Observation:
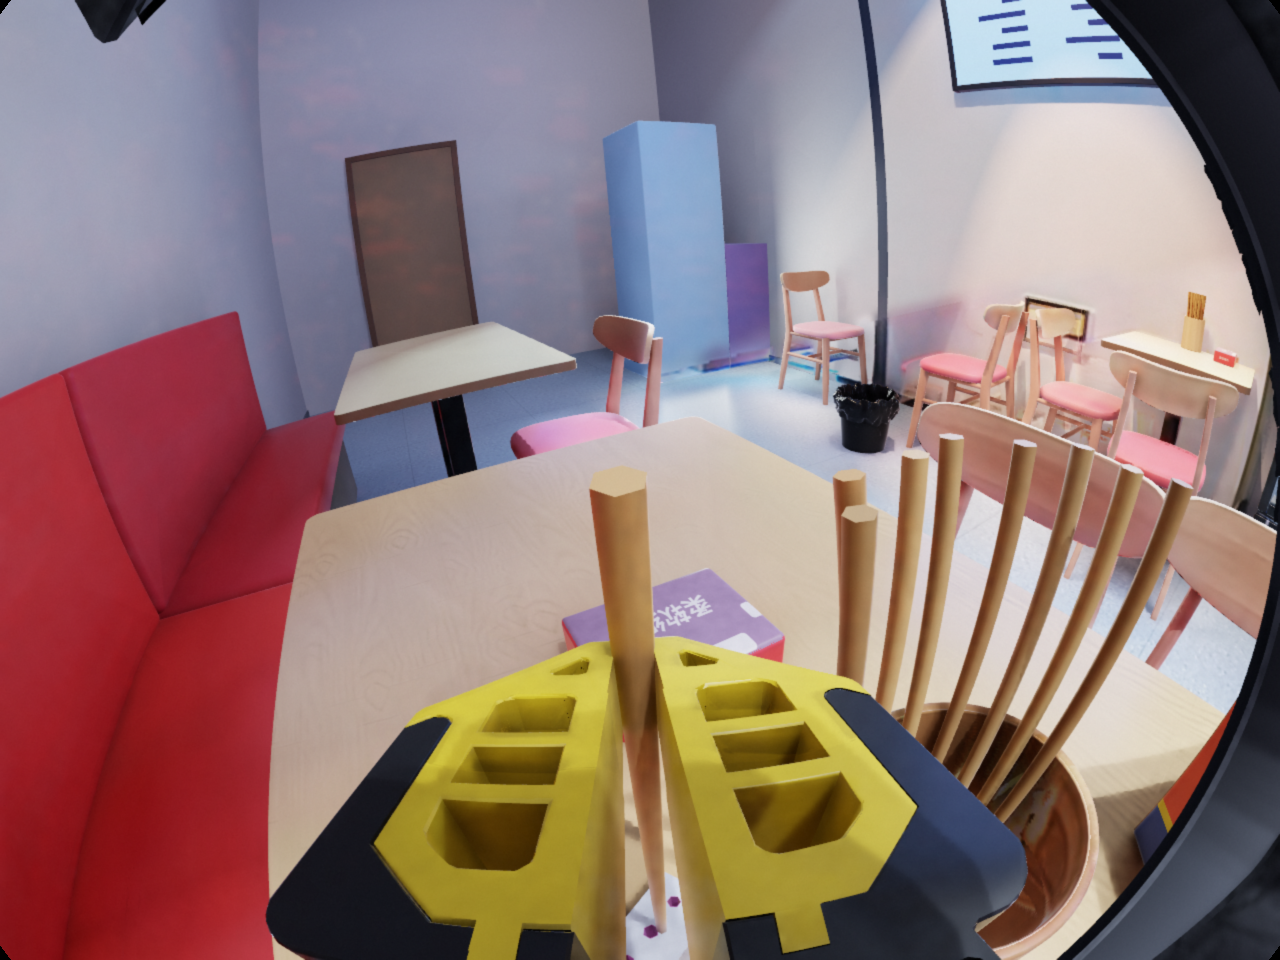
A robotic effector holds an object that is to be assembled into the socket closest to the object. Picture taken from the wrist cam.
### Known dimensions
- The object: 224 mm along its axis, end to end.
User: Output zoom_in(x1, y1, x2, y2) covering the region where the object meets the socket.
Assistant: zoom_in(620, 860, 720, 960)
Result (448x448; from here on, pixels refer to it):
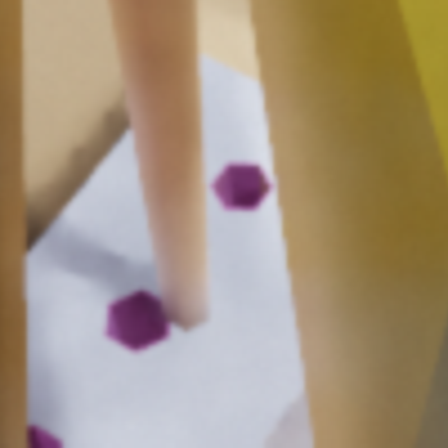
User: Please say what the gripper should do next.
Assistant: Tilt the object's top 4.9° away from the viewer, pivoting on its bottom. Shift the object 4.9 mm to the left. Then slide it straight in.
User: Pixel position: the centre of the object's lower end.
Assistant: [187, 310]
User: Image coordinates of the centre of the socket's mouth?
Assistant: [138, 321]
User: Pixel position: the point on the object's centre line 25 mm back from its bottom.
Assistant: [181, 253]
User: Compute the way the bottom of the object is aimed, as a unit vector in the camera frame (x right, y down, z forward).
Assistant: [0.05, 0.86, 0.50]
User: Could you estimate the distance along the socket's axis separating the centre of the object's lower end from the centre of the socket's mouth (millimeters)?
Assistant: 0.8
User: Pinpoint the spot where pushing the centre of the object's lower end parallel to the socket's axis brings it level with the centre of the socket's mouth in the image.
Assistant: [188, 312]
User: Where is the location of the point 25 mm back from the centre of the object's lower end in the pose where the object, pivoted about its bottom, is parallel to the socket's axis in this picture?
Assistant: [173, 234]
